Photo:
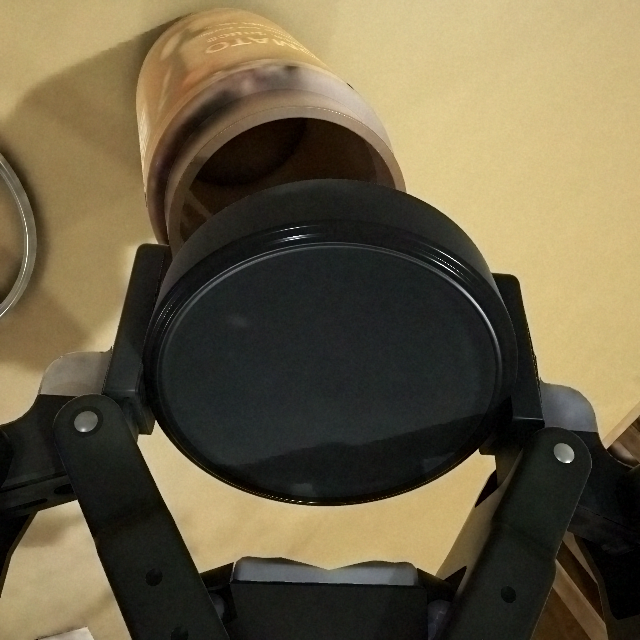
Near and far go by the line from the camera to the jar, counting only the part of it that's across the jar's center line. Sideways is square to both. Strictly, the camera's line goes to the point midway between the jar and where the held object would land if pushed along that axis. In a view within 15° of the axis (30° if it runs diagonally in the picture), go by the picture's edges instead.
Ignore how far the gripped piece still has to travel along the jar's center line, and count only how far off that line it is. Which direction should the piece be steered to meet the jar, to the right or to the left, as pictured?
It should be steered to the right.
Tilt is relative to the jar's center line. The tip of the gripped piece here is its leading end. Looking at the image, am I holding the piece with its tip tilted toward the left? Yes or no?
No
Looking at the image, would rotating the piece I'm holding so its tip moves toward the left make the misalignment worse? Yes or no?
No
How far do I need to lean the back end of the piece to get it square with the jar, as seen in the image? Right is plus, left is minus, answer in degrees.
14°
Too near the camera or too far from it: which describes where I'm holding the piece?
Too far from it.
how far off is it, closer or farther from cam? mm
farther, 4 mm
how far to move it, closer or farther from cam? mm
closer, 4 mm
